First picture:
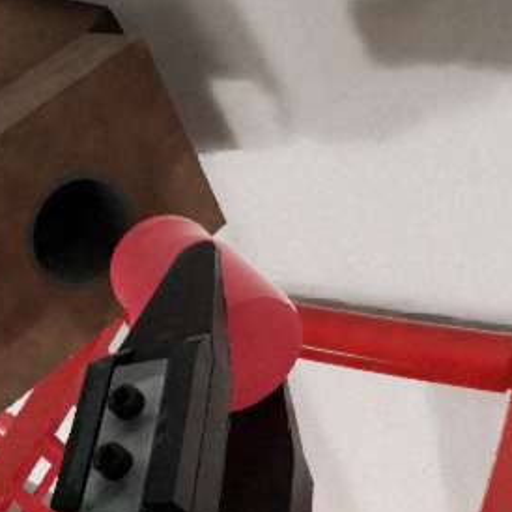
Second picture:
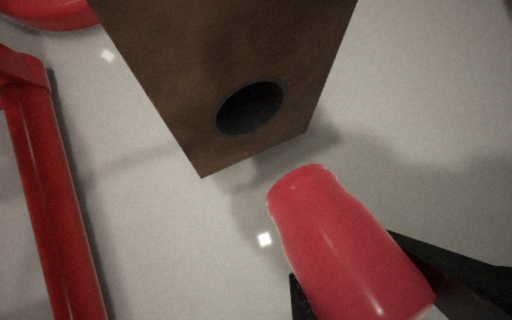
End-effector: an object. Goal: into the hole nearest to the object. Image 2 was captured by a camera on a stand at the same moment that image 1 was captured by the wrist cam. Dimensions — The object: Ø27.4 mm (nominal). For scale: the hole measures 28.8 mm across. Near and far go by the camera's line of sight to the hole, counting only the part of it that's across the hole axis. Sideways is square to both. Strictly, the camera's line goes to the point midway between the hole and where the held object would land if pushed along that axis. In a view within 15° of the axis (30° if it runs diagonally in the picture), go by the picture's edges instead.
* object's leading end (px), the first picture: x=158, y=261
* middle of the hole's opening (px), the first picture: x=81, y=231
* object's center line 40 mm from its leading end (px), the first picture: x=242, y=356
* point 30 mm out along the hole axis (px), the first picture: x=144, y=263
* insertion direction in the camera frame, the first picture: [-0.57, -0.11, 0.82]
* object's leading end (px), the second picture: x=296, y=187
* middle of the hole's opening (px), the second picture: x=250, y=111
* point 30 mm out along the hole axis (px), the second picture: x=289, y=176
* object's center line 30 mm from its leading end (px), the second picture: x=354, y=276
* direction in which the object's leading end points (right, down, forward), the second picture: [-0.40, -0.70, 0.59]
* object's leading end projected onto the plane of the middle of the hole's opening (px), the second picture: x=252, y=113
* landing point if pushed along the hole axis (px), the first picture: x=85, y=225
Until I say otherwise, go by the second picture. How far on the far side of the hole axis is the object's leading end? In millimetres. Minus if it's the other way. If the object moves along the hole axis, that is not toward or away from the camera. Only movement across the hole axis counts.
1.9
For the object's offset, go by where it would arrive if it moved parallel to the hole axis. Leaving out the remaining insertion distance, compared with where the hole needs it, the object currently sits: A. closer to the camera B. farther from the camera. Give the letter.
B
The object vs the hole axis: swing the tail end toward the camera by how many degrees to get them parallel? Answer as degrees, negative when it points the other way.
-14
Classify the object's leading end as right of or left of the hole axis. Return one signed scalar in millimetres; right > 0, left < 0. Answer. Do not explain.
0.2
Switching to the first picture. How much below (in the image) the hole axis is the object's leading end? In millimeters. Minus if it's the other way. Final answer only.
-1.9
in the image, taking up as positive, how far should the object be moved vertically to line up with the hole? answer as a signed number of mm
-1.9 mm
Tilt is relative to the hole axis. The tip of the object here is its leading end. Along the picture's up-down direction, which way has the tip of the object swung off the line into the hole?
Upward
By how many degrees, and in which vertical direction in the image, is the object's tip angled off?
14° up
